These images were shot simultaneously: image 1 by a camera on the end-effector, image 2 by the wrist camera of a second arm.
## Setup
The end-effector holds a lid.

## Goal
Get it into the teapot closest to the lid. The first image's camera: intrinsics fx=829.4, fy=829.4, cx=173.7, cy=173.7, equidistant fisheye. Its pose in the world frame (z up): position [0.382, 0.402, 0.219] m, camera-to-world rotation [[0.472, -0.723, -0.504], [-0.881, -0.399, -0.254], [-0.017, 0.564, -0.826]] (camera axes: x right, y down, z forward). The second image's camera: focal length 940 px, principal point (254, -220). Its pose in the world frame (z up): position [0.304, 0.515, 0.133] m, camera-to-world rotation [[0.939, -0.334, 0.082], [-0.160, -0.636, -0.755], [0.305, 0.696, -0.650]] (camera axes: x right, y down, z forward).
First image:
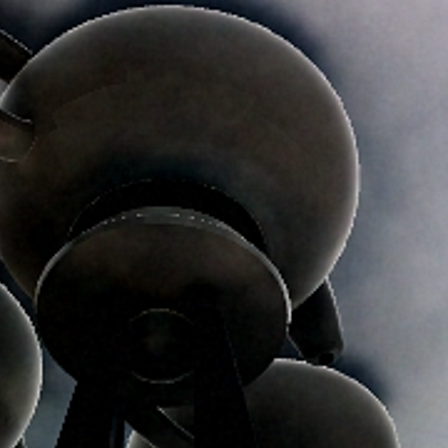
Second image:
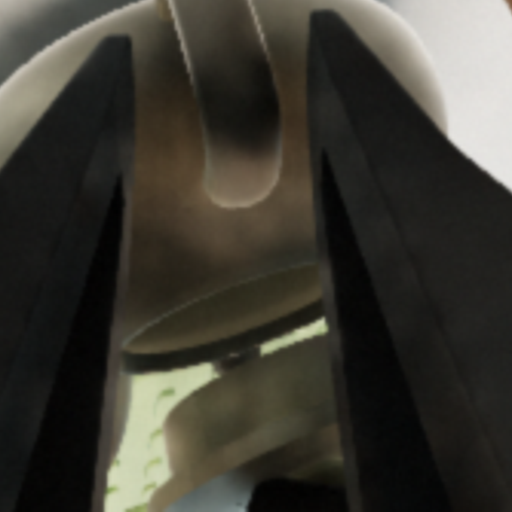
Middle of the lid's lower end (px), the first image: (163, 285)
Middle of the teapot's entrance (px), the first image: (164, 263)
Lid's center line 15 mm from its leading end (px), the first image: (160, 342)
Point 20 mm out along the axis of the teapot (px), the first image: (161, 337)
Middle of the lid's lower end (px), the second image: (282, 377)
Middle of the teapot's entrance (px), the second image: (248, 316)
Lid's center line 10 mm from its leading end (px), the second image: (307, 457)
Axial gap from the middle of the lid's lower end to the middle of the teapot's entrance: 9.3 mm
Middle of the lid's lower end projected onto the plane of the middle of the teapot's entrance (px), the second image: (262, 308)
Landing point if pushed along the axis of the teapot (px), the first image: (165, 252)
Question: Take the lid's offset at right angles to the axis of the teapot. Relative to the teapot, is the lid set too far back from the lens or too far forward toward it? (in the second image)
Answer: Too far forward toward the lens, 1.4 mm.
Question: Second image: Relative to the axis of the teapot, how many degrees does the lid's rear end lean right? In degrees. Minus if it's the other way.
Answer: 1
